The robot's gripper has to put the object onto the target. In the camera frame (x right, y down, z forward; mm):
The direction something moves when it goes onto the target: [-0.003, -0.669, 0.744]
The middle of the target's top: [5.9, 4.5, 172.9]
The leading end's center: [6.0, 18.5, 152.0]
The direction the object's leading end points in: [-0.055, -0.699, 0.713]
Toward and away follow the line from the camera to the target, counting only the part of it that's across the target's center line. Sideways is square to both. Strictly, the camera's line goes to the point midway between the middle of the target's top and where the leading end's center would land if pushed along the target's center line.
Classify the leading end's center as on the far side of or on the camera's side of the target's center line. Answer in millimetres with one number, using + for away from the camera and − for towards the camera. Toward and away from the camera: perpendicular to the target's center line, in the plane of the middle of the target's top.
-3.6
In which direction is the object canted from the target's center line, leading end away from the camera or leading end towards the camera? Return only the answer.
Towards
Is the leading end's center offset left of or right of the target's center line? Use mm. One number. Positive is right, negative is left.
0.2
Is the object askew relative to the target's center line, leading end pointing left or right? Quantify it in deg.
3 degrees left
